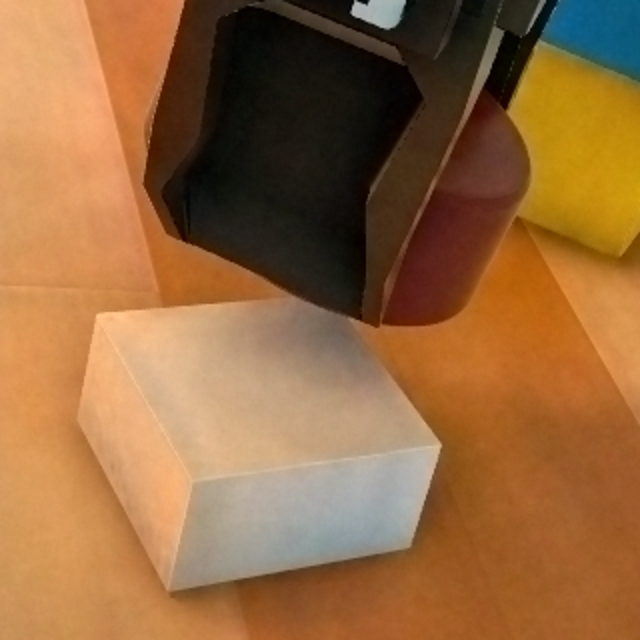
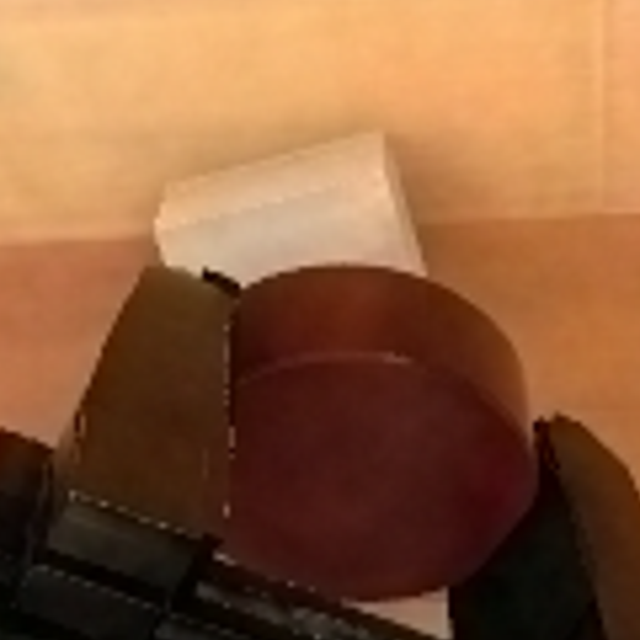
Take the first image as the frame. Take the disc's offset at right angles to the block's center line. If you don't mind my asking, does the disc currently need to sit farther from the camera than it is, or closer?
closer
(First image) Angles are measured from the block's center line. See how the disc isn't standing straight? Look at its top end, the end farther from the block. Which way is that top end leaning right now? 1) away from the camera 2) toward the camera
1
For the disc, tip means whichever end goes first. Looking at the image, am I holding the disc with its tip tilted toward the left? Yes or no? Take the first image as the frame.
Yes
